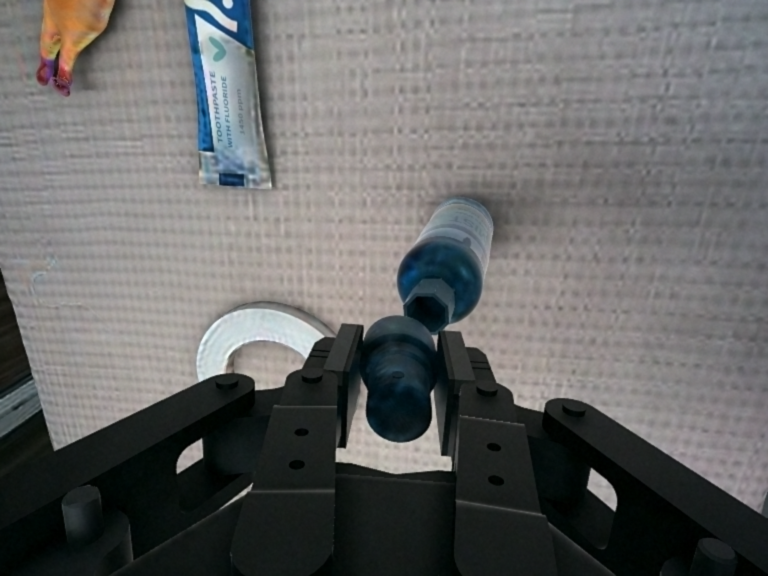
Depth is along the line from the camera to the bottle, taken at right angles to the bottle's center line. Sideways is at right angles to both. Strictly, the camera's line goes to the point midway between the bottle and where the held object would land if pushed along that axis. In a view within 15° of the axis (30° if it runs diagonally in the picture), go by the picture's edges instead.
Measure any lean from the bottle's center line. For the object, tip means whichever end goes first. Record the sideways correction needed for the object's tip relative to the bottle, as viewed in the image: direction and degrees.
Right, 9°

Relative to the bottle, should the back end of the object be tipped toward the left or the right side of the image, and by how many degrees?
Toward the left side, 9 degrees

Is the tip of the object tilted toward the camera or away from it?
away

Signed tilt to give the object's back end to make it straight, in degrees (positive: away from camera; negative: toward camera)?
+9°

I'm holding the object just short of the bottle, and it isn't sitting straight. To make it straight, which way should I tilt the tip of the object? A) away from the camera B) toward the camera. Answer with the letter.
B

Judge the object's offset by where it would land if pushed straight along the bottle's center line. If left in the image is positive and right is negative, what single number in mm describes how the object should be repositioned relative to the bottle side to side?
-3.9 mm
